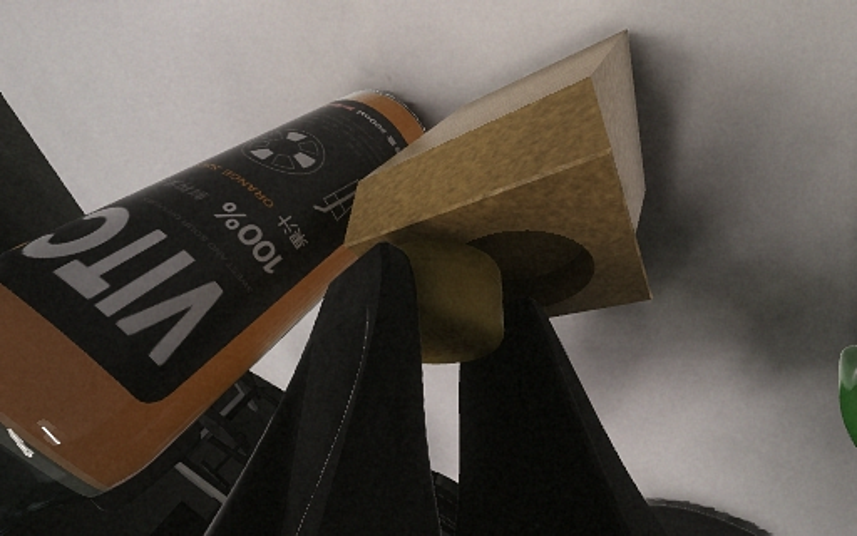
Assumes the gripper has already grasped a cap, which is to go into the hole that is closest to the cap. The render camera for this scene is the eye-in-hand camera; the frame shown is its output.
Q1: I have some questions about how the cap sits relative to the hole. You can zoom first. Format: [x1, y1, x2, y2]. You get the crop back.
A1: [210, 30, 690, 510]
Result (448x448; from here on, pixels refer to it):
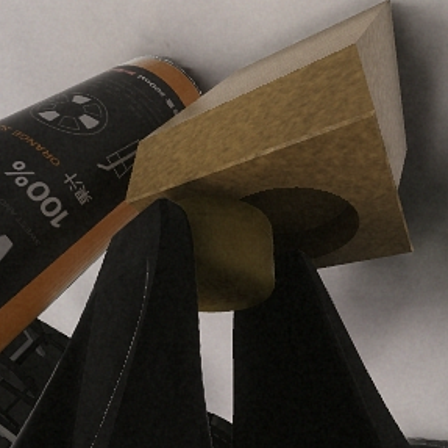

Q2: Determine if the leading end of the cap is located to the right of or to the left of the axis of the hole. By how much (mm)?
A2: 19.1 mm left

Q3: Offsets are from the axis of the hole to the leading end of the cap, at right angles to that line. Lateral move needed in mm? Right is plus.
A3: 19.1 mm
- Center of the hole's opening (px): (285, 230)
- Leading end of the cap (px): (209, 232)
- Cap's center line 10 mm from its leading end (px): (209, 268)
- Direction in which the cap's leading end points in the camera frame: [0.02, -0.84, 0.54]

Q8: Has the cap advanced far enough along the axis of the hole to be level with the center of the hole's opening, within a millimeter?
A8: Yes
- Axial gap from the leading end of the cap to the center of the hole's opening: 1.0 mm
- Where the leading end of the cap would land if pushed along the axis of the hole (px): (210, 229)
